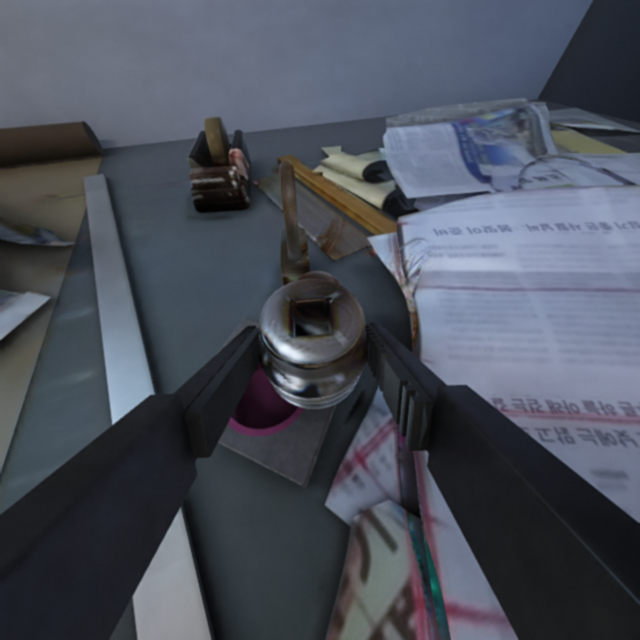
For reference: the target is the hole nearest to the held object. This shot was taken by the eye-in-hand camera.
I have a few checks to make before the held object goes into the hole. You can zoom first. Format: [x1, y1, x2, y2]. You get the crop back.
[180, 260, 440, 520]
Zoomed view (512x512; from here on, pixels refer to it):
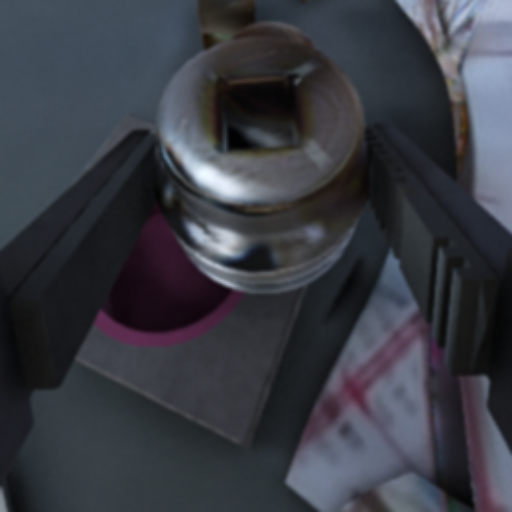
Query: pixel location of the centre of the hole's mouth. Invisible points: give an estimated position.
x=167, y=245
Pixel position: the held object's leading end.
x=264, y=198
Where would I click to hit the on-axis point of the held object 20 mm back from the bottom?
x=262, y=160
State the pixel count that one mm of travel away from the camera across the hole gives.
3.4
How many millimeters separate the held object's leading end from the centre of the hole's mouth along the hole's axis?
25.4 mm
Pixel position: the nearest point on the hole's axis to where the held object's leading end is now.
x=147, y=205
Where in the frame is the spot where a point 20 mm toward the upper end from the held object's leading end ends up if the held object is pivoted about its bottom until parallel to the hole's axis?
x=264, y=154
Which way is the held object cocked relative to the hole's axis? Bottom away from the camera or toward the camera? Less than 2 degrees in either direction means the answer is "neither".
away
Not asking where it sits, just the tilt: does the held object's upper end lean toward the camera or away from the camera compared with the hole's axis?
toward
